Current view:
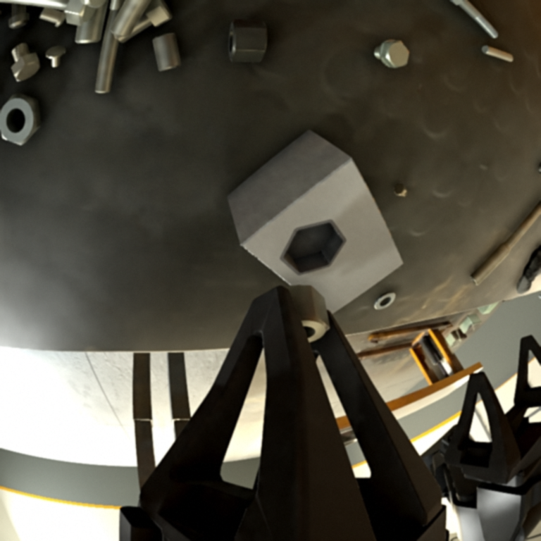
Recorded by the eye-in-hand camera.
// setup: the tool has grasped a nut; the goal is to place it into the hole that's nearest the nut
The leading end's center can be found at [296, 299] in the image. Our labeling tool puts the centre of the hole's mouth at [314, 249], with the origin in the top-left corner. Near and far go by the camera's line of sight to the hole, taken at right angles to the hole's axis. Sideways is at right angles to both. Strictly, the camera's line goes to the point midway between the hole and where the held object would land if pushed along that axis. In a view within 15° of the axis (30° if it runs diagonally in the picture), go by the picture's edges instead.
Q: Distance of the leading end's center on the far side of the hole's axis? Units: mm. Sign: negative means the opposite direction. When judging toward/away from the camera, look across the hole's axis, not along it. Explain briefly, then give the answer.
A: Leading end at [296, 299], hole at [314, 249]
Gap along the axis ≈ 7.0 mm
Pushed straight in, it lands at [290, 285]
Its miss has a component of 21.3 px away from the camera
Scale that way ≈ 1.94 px/mm
Offset = 21.3 / 1.94 = 11.0 mm
Final answer: +11.0

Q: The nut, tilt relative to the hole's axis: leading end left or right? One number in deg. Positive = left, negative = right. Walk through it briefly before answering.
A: Leading end at [296, 299]
10 mm back along its center line: [298, 324]
If it were straight, that would be at [305, 321]
The difference has a component of 7.4 px left
At about 3.07 px/mm, that's 7.4 / 3.07 = 2.4 mm
Its tail end leans asin(2.4 / 10) = 14° that way, so its leading end points right
Final answer: -14

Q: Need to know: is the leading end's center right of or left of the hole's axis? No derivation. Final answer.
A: Left
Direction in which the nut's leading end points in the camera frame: [-0.04, -0.76, 0.64]
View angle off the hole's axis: 45 deg
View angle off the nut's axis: 56 deg
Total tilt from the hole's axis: 14 deg
